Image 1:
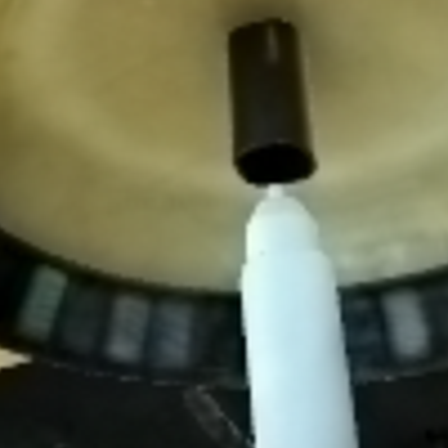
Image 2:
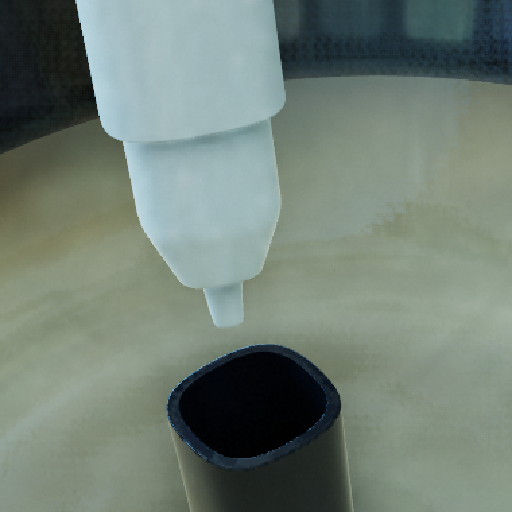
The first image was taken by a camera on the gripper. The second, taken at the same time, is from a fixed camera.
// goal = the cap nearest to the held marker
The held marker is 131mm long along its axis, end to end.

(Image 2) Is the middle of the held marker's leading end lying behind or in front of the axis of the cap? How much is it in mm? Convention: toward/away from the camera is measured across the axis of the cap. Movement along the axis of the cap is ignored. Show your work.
Image 2: leading end at [229, 325], cap at [252, 403]
Image 1: leading end at [275, 187], cap at [274, 164]
Let g be the gap along the axis, d the offset away from image 2's camera, and s the offset to the right in image 2
s ≈ -1.1 mm
In image 2 it looks 8.9 mm out along the axis: 0.71 g + 0.7 d = 8.9
In image 1 it looks 4.8 mm out along the axis: 0.84 g - 0.54 d + 0.1 s = 4.8
Solving: g = 8.5 mm, d = 4.1 mm
So: Behind, 4.1 mm

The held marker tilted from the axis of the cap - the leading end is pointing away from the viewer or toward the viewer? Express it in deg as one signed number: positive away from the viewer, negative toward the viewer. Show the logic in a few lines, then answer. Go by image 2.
Leading end at [229, 325]
30 mm back along its center line: [183, 56]
If it were straight, that would be at [186, 84]
The difference has a component of 34.7 px away from the viewer
At about 5.55 px/mm, that's 34.7 / 5.55 = 6.3 mm
Its tail end leans asin(6.3 / 30) = 12° that way, so its leading end points toward the viewer
So: -12
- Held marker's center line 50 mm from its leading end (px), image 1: [299, 385]
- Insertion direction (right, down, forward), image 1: [0.00, -0.95, 0.30]
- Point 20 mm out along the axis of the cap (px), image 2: [229, 263]
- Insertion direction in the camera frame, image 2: [0.09, 0.69, 0.72]
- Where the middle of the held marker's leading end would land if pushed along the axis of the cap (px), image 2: [238, 380]
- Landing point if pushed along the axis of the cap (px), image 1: [272, 154]

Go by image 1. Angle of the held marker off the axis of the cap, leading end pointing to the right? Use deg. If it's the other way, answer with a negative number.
-2

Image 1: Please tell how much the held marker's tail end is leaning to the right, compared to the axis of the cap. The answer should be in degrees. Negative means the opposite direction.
2
